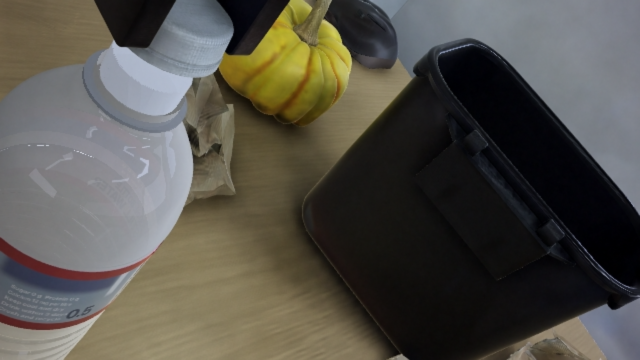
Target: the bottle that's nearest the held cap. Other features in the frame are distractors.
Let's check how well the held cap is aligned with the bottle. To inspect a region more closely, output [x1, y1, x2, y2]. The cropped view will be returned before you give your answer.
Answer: [50, 0, 240, 190]
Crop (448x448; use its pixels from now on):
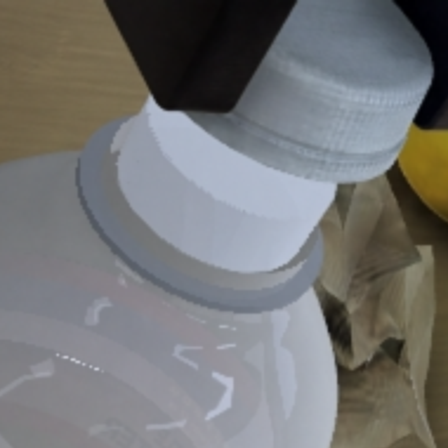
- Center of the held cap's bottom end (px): (277, 96)
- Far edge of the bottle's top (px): (276, 94)
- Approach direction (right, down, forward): [-0.58, 0.57, 0.58]
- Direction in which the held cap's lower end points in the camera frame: [-0.52, 0.66, 0.55]
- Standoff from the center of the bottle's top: 7.5 mm
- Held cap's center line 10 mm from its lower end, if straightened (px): (318, 28)
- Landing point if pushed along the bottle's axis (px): (249, 143)

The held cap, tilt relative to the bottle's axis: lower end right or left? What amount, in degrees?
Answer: 5 degrees right

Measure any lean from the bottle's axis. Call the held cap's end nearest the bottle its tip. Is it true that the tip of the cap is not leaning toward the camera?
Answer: No
